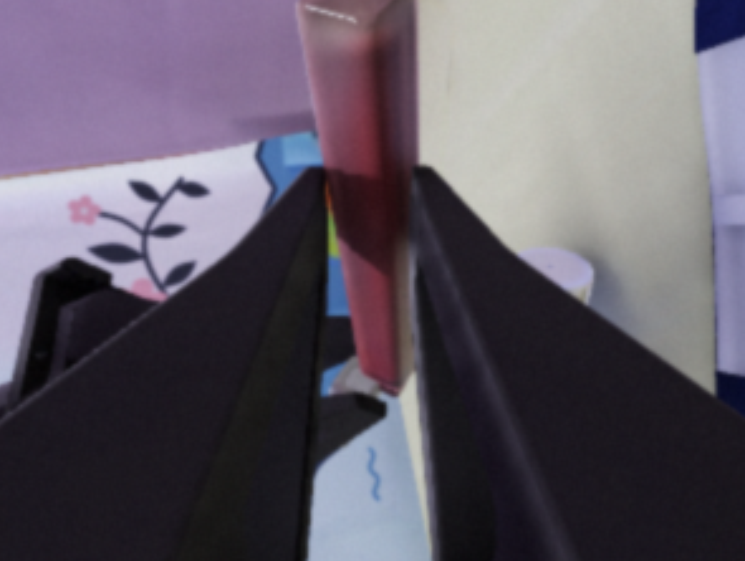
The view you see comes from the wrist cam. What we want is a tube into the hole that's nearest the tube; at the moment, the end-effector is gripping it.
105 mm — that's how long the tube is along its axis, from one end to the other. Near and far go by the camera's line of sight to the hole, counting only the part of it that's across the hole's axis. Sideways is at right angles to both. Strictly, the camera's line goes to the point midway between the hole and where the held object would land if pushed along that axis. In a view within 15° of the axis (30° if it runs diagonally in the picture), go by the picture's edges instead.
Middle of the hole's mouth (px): (360, 381)
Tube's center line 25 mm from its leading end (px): (387, 335)
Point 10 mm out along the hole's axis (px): (366, 367)
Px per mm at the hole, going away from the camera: 3.6
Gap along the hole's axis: 3 mm
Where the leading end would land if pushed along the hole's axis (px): (390, 388)
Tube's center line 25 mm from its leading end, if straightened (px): (415, 346)
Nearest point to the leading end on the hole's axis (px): (362, 378)
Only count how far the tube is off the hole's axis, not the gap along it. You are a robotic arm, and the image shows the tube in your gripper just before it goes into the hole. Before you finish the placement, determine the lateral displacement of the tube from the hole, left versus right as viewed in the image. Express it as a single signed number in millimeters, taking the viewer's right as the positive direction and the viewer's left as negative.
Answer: +8 mm
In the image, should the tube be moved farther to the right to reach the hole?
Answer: No
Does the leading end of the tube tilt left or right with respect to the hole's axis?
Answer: Right
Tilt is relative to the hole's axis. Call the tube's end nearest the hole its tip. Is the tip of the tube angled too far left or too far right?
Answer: Too far right
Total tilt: 15.5 degrees
